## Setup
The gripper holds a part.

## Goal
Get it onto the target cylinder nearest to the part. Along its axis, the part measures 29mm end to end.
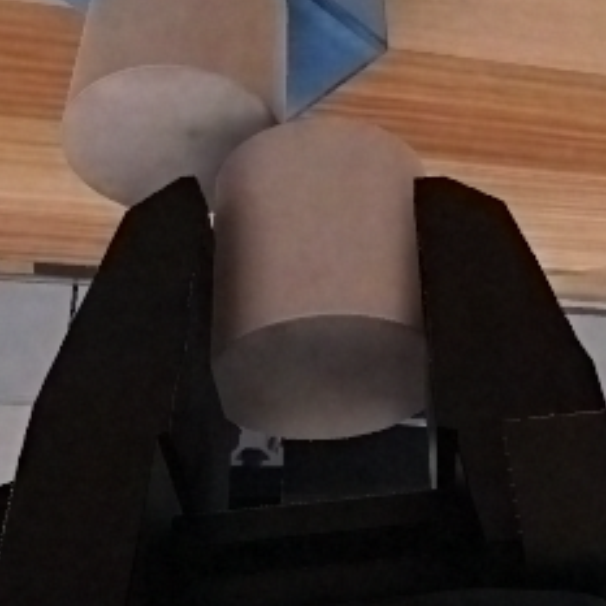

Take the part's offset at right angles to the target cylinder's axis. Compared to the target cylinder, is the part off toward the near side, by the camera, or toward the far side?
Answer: Toward the far side, 4 mm.
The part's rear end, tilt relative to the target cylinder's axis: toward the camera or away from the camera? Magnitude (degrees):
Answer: 1° away
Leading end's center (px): (322, 187)
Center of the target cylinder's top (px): (174, 148)
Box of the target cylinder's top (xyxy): [58, 67, 284, 217]
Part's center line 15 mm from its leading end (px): (325, 280)
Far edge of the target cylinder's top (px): (176, 218)
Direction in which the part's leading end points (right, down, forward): [-0.11, -0.70, 0.70]
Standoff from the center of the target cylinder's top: 2 mm
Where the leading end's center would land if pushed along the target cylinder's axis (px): (322, 174)
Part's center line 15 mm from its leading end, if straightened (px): (324, 278)
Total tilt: 1°
